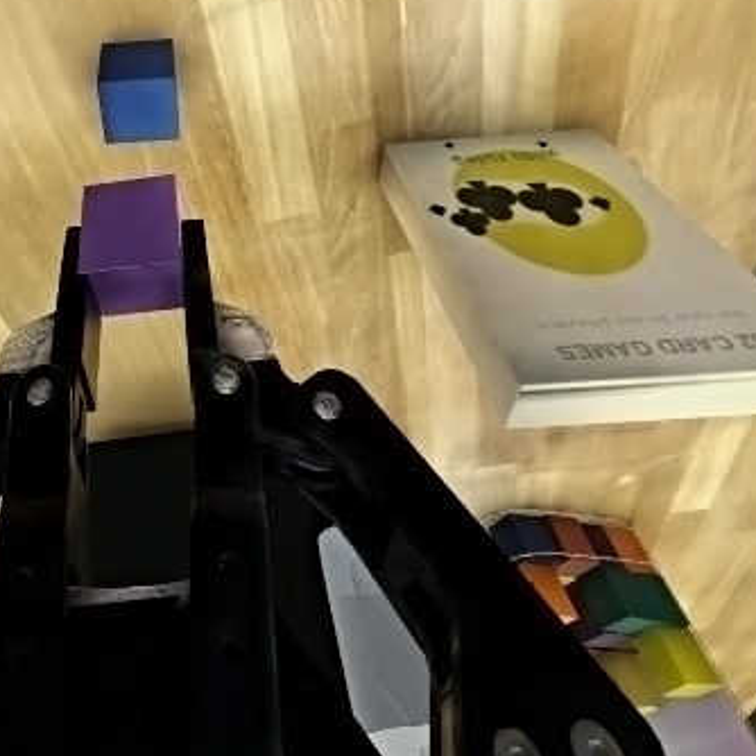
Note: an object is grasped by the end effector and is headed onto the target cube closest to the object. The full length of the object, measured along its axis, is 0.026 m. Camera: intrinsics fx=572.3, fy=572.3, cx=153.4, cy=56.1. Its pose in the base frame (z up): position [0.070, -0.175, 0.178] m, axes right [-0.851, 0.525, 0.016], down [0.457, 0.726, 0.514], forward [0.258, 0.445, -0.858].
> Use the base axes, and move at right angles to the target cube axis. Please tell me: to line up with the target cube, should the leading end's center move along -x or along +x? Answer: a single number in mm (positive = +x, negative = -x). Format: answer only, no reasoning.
-4.9
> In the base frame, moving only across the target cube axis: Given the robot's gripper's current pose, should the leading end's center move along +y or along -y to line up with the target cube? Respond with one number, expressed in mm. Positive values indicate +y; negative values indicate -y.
-7.2
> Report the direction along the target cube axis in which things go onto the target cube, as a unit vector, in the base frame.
[0.00, 0.00, -1.00]
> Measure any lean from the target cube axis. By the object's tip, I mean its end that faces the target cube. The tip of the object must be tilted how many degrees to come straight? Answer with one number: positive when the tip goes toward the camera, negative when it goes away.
-12°
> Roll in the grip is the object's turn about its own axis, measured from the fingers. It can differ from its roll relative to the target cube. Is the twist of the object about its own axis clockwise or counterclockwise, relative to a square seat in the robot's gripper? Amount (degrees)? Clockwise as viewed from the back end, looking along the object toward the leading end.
6° counterclockwise
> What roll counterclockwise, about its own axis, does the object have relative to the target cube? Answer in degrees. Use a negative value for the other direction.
7
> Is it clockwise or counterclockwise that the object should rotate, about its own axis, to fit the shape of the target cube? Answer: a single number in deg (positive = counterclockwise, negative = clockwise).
-7
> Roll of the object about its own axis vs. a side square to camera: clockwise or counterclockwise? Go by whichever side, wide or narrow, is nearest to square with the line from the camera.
Counterclockwise
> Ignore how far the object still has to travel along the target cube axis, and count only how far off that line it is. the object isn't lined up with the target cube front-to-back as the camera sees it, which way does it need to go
forward, toward the camera
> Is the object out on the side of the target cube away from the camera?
Yes
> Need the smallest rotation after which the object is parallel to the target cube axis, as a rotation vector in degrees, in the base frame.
[10, -6, 0]
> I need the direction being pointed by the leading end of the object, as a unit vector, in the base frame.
[-0.10, -0.18, -0.98]
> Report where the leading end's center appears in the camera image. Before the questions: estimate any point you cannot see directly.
(138, 204)
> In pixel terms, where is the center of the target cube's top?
(139, 112)
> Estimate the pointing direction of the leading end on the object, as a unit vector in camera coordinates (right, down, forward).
[-0.03, -0.68, 0.73]
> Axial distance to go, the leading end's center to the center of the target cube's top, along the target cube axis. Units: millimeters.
32.5 mm
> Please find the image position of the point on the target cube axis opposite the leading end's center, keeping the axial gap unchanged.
(139, 182)
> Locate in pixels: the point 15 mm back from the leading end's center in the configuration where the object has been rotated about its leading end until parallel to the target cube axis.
(137, 246)
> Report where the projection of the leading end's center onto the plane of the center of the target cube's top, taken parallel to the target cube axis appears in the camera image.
(138, 133)
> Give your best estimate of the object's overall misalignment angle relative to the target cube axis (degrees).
12
